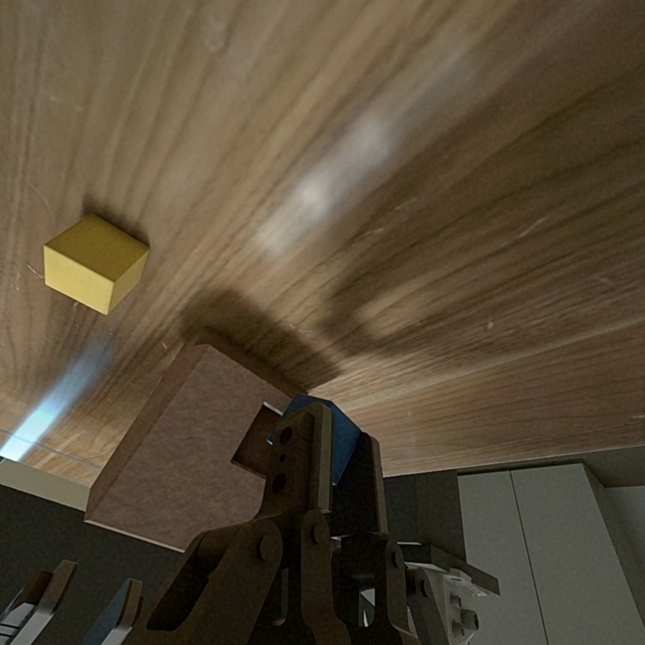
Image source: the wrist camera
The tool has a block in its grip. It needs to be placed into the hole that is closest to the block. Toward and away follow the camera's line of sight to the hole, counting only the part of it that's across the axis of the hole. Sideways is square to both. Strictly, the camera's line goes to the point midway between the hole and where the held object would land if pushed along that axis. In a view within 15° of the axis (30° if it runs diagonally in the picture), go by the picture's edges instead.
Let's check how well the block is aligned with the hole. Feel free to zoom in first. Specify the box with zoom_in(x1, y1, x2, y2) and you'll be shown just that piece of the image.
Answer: zoom_in(190, 330, 370, 510)
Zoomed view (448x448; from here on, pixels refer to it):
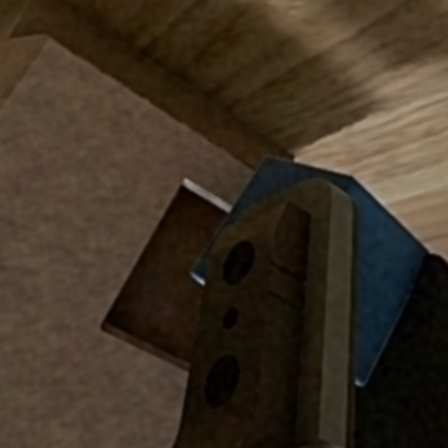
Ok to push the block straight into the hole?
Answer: Not yet. Tilt the block's back end 7° nearer to the camera, pivoting on its leading end. Roll it 6° anticlockwise, as seen from its back end. Shift the block 11 mm toward the bottom of the picture and 6 mm nearer to the camera. Then push it straight in.
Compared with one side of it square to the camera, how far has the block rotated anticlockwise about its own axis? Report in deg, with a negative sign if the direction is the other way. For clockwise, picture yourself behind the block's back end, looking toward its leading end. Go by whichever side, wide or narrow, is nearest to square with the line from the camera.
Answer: -14
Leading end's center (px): (271, 246)
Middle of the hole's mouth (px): (205, 284)
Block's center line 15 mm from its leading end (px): (320, 266)
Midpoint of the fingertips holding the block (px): (355, 277)
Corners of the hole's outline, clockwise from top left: (184, 177), (296, 245), (225, 390), (98, 329)
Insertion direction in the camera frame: [-0.55, 0.09, 0.83]
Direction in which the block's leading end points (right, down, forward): [-0.64, 0.03, 0.77]
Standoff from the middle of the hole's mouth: 7 mm
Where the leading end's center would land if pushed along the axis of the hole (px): (252, 239)
